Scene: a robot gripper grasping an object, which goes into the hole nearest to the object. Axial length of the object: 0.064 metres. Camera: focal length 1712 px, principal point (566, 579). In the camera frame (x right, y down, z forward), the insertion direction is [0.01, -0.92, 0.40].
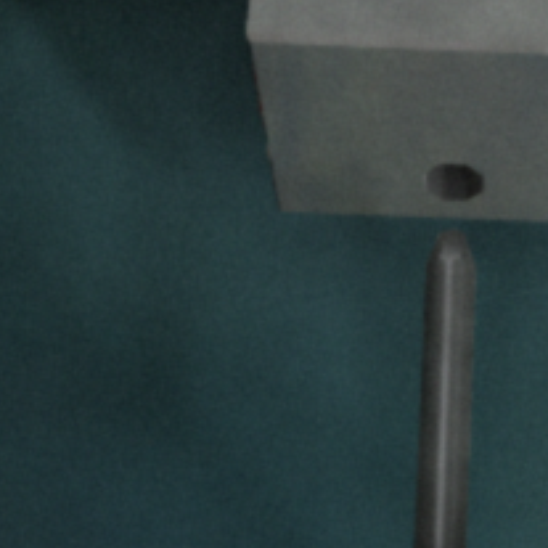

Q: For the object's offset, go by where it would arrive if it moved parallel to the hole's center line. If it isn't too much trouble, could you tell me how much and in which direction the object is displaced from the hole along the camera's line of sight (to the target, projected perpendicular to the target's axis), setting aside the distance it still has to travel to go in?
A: 7 mm toward the camera
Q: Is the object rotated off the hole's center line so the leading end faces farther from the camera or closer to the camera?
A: Closer
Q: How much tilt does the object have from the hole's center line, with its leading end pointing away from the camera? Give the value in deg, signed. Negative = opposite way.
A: -8.5
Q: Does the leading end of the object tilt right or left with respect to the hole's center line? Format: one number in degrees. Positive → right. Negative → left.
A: -0.5
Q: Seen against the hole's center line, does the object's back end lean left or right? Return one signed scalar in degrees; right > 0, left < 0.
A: +0.5
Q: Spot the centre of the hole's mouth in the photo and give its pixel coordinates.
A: (453, 182)
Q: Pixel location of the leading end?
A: (452, 233)
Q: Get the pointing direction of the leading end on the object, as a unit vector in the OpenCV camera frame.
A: [0.02, -0.97, 0.26]
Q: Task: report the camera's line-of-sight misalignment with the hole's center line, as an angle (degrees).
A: 53.5
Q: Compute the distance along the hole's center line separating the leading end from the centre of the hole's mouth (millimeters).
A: 11
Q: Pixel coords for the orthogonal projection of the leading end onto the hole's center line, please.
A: (449, 271)
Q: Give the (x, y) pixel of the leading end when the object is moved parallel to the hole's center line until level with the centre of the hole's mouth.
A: (456, 142)
